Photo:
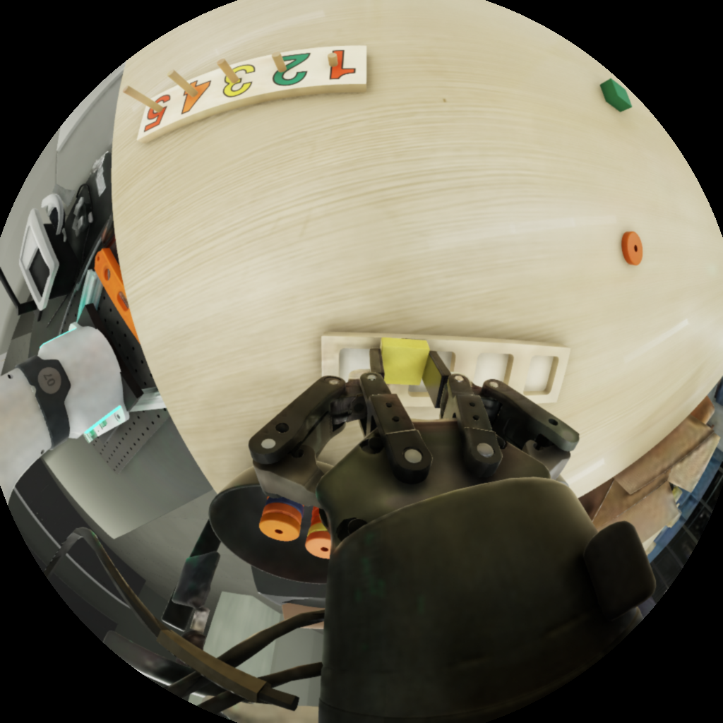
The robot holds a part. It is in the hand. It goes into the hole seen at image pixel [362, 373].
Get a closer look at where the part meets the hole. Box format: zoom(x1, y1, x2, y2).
zoom(250, 230, 480, 460)
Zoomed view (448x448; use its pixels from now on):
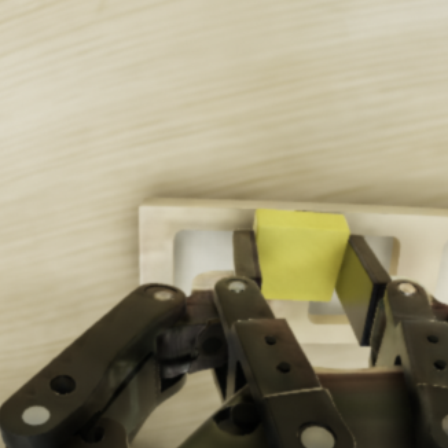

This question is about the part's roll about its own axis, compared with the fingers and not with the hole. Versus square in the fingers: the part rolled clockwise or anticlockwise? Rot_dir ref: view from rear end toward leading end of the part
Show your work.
Across its leading end, its midline runs from (250, 244) to (335, 250)
Square in the fingers, that would run from (249, 246) to (335, 248)
So it's rolled about 2° clockwise
Final answer: clockwise

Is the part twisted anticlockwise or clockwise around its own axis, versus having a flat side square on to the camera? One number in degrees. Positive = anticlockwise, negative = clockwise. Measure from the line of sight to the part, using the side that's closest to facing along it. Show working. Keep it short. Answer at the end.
Across its leading end, its midline runs from (250, 244) to (335, 250)
Square to the camera, that would run from (250, 256) to (335, 238)
So it's rolled about 19° clockwise
Final answer: -19

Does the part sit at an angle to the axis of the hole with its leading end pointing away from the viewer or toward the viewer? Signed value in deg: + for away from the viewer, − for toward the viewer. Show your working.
Leading end at (293, 247)
10 mm back along its center line: (297, 265)
If it were straight, that would be at (297, 256)
The difference has a component of 8.9 px away from the viewer
At about 2.82 px/mm, that's 8.9 / 2.82 = 3.2 mm
Its rear end leans asin(3.2 / 10) = 19° that way, so its leading end points toward the viewer
Final answer: -19

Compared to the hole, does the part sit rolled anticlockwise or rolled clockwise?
clockwise

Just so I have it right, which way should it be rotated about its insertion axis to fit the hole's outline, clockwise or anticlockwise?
Anticlockwise

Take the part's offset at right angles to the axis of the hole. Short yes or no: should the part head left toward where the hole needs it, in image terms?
Yes

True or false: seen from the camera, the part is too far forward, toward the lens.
True

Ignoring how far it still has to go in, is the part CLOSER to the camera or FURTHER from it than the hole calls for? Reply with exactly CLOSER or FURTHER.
CLOSER
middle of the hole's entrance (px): (218, 278)
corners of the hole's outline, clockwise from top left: (173, 229), (266, 232), (260, 323), (172, 320)
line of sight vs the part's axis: 38°
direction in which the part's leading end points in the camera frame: [-0.01, -0.61, 0.79]
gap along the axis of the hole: 7.0 mm
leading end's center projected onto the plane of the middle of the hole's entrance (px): (290, 241)
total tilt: 19°
